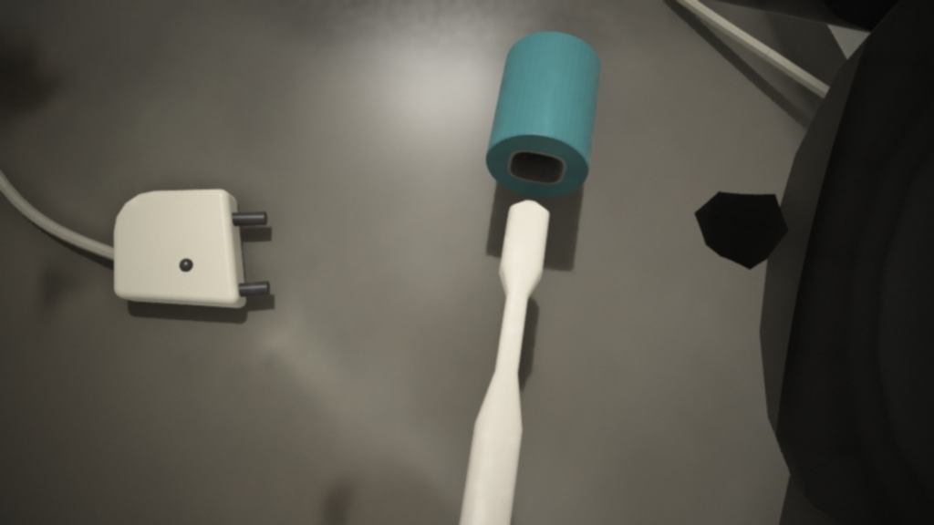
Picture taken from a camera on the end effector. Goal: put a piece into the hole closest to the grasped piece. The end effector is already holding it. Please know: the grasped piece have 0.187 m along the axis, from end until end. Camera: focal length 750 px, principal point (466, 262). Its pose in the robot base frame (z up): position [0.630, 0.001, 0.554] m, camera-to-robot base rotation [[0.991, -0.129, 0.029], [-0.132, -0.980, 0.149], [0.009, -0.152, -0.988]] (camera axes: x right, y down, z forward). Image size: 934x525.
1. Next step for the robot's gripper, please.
Swing the piece's tail end 3 degrees away from the camera, pivoting on its leading end. Shift the piece 5 mm toward the camera. Then slide it straight in.

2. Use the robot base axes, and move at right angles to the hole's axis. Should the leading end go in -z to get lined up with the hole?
No

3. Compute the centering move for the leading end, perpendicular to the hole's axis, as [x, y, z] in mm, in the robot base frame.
[0.4, 1.8, 4.9]

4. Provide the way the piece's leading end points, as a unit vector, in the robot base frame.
[0.28, 0.88, -0.39]

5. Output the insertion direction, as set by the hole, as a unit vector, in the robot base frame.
[0.30, 0.89, -0.35]
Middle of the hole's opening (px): (536, 167)
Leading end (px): (530, 204)
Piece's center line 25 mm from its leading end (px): (520, 275)
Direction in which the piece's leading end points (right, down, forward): [0.16, -0.84, 0.52]
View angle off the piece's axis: 53 degrees
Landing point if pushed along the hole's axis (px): (534, 177)
